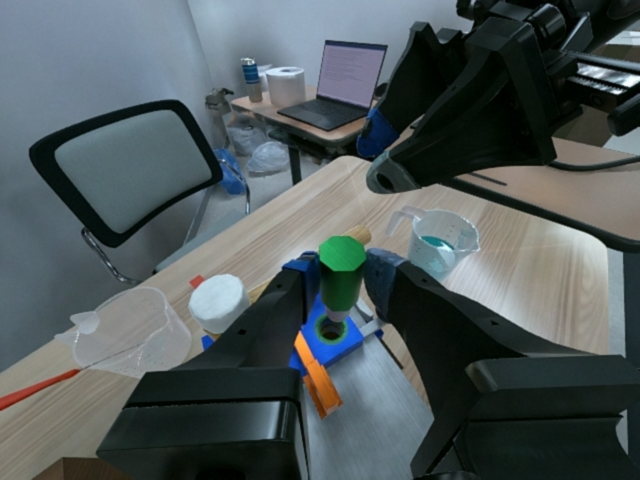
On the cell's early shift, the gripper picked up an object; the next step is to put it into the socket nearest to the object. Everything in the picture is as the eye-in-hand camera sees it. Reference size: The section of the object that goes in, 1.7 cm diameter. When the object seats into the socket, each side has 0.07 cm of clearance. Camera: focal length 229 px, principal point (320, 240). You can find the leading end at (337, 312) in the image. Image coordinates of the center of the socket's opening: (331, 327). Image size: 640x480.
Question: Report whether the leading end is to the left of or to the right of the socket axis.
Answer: right
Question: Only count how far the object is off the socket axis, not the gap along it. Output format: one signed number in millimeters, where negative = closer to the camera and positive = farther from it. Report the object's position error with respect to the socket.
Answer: -3
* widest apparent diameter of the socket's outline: 25 px
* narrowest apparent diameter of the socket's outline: 24 px
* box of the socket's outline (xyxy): [318, 315, 343, 340]
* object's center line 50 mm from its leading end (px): (340, 268)
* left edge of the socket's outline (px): (318, 326)
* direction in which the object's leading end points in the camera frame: [0.02, 0.68, 0.73]
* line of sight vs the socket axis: 23°
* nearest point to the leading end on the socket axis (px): (331, 307)
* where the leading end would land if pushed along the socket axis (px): (336, 331)
